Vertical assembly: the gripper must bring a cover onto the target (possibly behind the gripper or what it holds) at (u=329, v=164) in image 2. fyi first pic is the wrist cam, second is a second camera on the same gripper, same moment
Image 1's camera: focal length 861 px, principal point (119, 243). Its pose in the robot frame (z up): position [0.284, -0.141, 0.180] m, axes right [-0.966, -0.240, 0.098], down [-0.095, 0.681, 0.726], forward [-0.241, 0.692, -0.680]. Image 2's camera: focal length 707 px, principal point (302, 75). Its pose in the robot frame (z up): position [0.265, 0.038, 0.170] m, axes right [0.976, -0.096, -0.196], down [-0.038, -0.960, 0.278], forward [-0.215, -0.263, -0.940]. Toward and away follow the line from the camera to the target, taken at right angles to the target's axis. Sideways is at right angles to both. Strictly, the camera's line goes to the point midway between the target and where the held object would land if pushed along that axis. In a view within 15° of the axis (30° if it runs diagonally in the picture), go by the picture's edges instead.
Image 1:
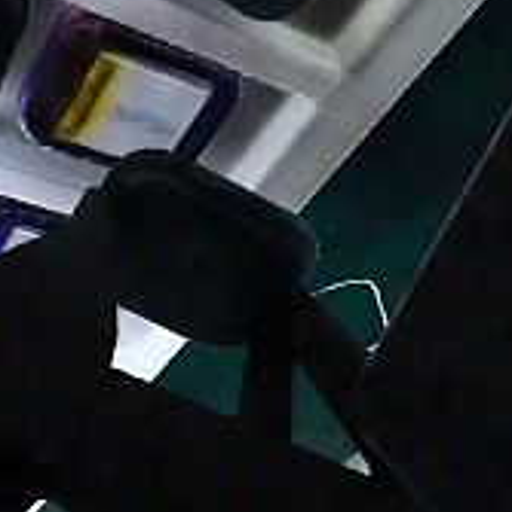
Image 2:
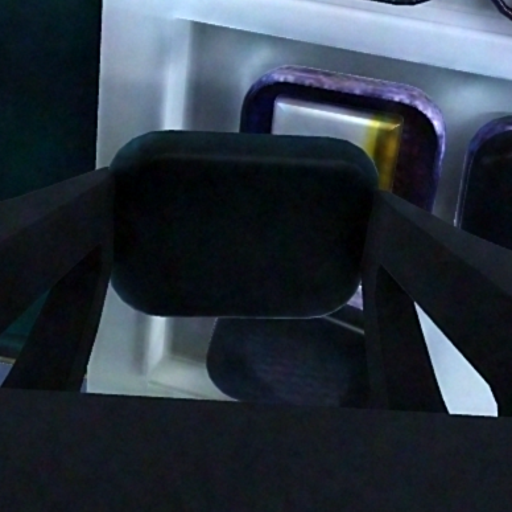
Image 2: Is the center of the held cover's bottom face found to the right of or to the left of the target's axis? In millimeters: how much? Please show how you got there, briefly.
Leading end at (242, 228), target at (329, 164)
Gap along the axis ≈ 38.3 mm
Pushed straight on, it lands at (288, 146)
Its miss has a component of 44.7 px left
Scale that way ≈ 4.43 px/mm
Offset = 44.7 / 4.43 = 10.1 mm
Final answer: Left, 10.1 mm

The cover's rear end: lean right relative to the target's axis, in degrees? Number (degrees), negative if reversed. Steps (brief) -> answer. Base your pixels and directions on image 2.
Leading end at (242, 228)
10 mm back along its center line: (243, 266)
If it were straight, that would be at (225, 257)
The difference has a component of 20.0 px right
At about 6.14 px/mm, that's 20.0 / 6.14 = 3.3 mm
Its rear end leans asin(3.3 / 10) = 19° that way, so its leading end points left
Final answer: 19

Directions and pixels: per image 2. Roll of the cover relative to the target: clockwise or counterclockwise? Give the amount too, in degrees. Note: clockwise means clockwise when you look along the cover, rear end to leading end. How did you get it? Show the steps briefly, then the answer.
Across its leading end, its midline runs from (107, 224) to (370, 231)
Matched to the target, that would run from (107, 223) to (370, 232)
So it's rolled about 0°
Final answer: 0 degrees

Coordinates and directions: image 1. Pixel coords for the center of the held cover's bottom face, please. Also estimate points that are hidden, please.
(189, 253)

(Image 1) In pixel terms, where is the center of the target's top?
(132, 115)

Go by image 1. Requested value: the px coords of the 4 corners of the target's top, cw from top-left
(101, 49), (216, 91), (160, 173), (51, 139)

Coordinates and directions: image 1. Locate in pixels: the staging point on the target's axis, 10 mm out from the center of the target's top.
(137, 143)

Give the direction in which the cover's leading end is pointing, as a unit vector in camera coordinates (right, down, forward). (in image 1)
[0.13, -0.54, 0.83]

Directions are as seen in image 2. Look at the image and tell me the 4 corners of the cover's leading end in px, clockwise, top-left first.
(106, 125), (387, 138), (355, 313), (108, 310)

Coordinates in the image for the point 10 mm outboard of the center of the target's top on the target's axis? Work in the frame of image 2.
(322, 183)

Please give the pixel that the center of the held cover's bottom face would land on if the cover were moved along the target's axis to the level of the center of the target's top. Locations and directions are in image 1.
(164, 135)
